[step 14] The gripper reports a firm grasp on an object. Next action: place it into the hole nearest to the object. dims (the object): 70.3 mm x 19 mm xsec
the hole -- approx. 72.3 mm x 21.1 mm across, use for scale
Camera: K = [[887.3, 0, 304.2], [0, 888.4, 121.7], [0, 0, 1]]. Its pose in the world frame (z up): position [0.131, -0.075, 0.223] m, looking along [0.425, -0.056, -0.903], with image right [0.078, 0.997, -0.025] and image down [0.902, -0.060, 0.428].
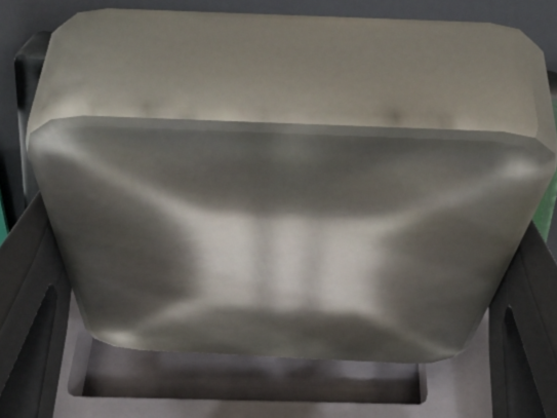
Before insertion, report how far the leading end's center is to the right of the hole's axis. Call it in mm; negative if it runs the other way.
6

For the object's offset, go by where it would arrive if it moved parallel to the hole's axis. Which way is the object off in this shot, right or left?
It's off to the right.

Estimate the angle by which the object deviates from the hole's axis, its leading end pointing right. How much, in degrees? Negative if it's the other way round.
-3

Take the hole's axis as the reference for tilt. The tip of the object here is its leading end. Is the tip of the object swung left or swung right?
It's swung left.

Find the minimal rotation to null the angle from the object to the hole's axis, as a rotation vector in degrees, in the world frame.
[1, -3, 3]

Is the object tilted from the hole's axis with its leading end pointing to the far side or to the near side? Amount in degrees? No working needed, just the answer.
4° to the far side

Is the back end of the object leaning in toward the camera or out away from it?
toward

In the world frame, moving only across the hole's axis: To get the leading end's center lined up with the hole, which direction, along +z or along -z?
+z

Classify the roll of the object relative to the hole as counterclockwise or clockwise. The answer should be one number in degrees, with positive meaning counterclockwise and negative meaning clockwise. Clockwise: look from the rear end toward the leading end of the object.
0

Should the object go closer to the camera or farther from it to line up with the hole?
Closer

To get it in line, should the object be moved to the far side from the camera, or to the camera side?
To the camera side, 1 mm.

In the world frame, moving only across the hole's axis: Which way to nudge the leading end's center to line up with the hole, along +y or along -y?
-y
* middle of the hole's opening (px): (249, 351)
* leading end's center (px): (277, 313)
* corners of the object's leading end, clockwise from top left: (125, 261), (433, 278), (438, 368), (110, 351)
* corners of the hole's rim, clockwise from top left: (84, 301), (422, 308), (428, 404), (65, 396)
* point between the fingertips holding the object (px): (285, 212)
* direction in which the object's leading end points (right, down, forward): [-0.05, 0.59, 0.80]
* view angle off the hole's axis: 25°
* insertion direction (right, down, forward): [0.00, 0.64, 0.77]
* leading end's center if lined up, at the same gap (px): (245, 319)
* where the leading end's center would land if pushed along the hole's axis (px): (279, 345)
